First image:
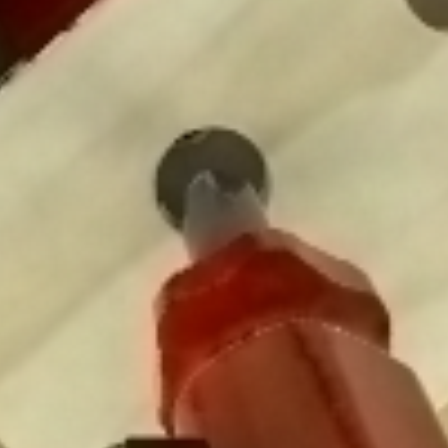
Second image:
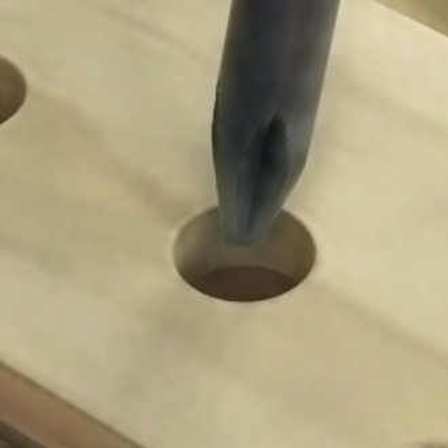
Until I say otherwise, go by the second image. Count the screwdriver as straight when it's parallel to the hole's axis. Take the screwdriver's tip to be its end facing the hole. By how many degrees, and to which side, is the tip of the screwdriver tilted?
8° to the left

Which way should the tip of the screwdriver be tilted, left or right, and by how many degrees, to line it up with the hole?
Right, 8 degrees

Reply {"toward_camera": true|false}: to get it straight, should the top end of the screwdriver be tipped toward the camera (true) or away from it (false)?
{"toward_camera": true}

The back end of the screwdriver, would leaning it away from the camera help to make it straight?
No
